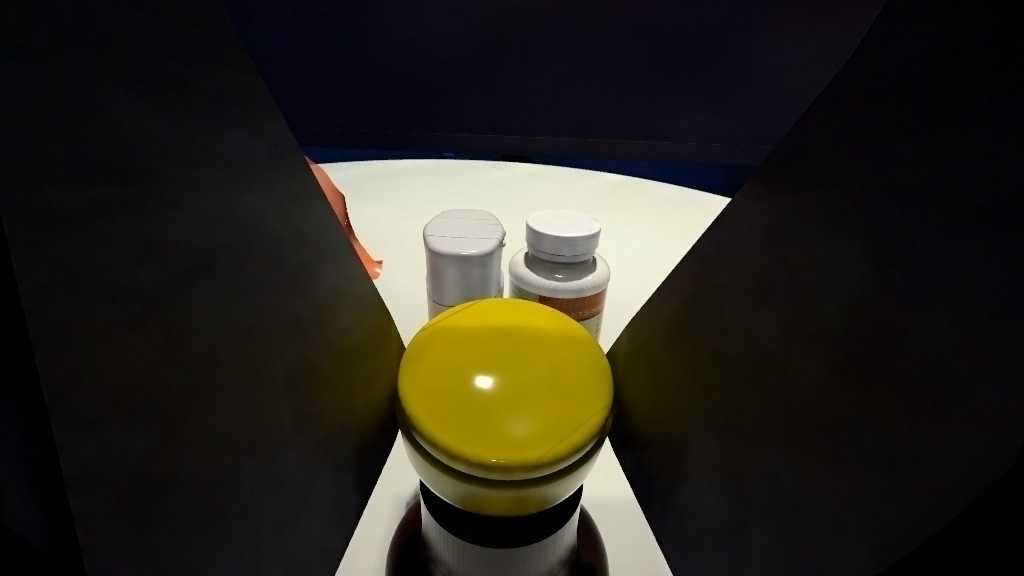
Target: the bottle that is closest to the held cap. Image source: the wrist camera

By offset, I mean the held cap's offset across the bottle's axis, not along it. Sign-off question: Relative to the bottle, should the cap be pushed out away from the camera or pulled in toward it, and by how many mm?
In toward the camera, 5.3 mm
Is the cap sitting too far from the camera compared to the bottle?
Yes
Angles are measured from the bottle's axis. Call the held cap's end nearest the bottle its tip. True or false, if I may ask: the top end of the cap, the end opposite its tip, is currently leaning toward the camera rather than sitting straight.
True
